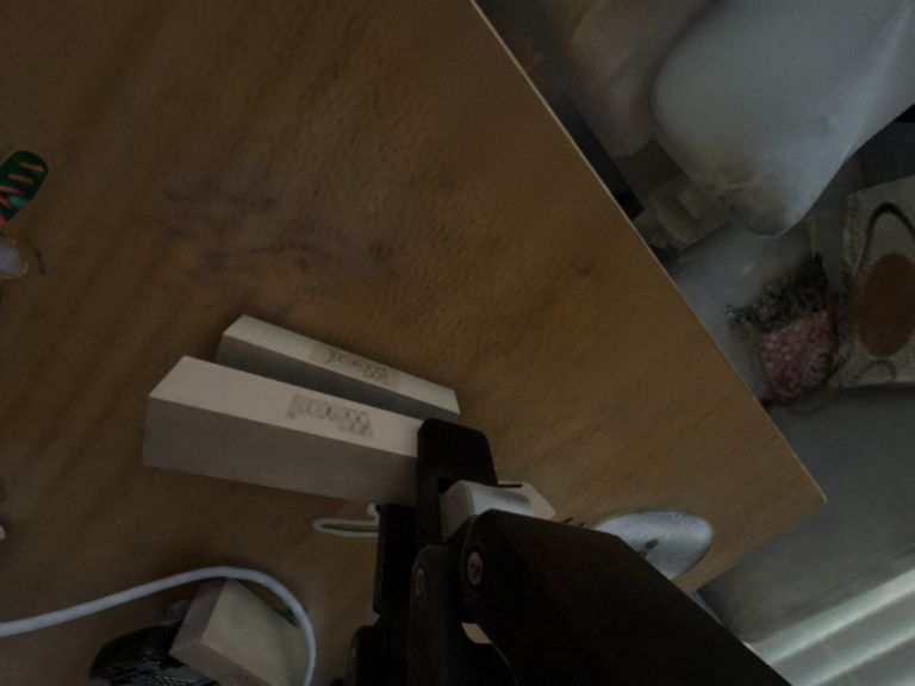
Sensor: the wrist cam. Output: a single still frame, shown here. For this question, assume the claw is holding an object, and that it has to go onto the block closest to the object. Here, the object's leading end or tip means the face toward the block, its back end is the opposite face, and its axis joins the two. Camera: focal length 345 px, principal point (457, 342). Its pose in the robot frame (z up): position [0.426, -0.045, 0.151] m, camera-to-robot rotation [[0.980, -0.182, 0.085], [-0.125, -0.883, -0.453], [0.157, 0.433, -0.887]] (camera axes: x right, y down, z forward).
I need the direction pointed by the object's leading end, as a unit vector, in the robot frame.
[0.05, 0.13, -0.99]
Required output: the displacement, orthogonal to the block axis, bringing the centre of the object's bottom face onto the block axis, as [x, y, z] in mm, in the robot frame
[3.7, -0.3, 0.0]
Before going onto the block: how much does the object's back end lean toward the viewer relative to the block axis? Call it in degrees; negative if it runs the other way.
-8
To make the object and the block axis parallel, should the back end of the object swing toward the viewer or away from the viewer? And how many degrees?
Toward, 8 deg
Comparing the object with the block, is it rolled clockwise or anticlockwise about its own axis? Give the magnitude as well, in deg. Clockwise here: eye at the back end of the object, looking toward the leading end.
Anticlockwise, 1 deg
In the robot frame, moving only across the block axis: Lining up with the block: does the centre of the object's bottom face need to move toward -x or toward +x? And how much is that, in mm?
+x, 3.7 mm
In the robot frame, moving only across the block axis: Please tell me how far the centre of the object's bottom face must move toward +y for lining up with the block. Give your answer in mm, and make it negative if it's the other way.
-0.3
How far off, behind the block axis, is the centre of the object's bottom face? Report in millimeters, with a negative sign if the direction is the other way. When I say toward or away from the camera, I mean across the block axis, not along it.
1.4
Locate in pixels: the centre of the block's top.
(341, 408)
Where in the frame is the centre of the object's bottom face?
(324, 424)
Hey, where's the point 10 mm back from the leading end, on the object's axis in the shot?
(317, 452)
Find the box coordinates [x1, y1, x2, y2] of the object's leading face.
[174, 354, 454, 473]
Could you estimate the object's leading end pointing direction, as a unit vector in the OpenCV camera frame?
[-0.12, -0.56, 0.82]
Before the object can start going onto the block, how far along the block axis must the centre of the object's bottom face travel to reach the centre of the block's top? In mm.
7.4 mm
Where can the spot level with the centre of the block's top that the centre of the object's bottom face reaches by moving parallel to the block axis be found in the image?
(329, 409)
